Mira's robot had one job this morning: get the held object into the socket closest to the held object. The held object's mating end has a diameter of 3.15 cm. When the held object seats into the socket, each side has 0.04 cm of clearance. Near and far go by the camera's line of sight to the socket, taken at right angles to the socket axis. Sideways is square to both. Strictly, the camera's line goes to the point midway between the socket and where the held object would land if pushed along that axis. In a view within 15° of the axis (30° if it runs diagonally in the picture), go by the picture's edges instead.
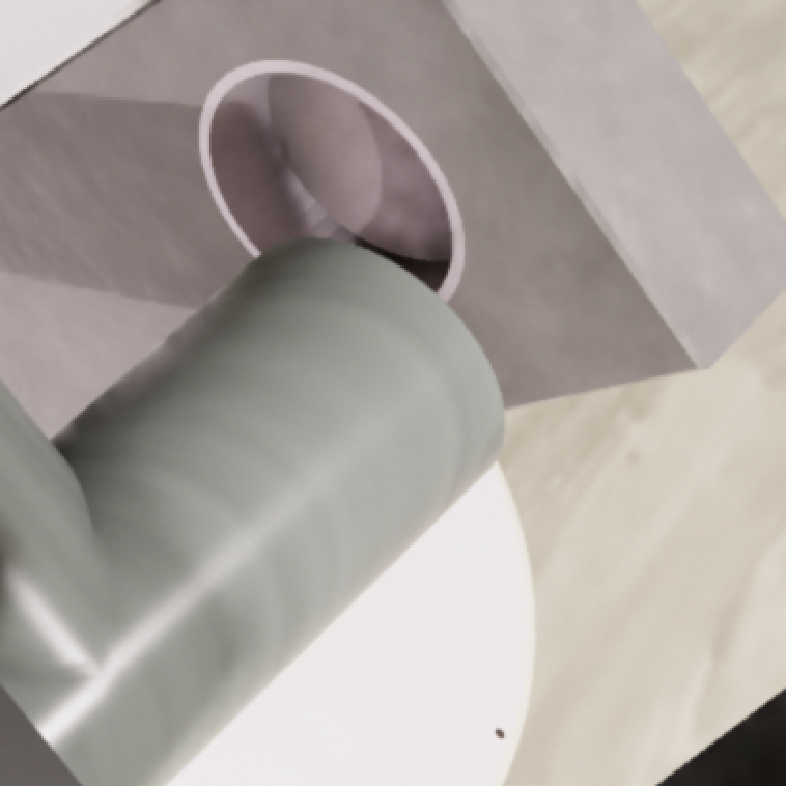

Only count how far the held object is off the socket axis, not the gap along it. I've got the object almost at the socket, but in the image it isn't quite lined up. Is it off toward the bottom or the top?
bottom

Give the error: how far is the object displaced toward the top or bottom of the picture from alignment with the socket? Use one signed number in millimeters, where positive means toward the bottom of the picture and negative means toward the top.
+16.2 mm

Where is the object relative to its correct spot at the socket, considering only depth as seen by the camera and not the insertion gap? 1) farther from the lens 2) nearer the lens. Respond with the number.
2

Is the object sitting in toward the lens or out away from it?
in

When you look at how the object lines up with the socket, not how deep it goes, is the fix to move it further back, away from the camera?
Yes
